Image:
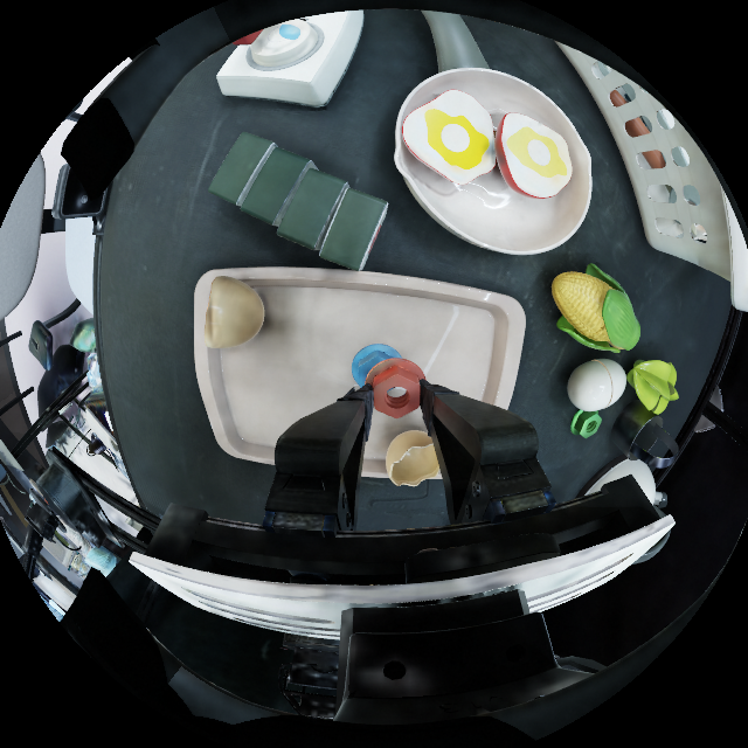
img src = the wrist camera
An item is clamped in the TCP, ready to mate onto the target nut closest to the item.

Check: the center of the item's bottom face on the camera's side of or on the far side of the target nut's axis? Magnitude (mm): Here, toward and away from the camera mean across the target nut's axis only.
1 mm to the camera's side
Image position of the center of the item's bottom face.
[395, 385]
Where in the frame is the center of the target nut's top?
[378, 377]
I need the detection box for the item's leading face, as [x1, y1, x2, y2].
[364, 357, 426, 411]
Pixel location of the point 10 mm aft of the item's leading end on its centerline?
[396, 394]
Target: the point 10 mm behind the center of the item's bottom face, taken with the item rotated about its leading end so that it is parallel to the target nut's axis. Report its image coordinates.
[396, 394]
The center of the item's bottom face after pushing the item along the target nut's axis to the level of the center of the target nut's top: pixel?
[394, 374]
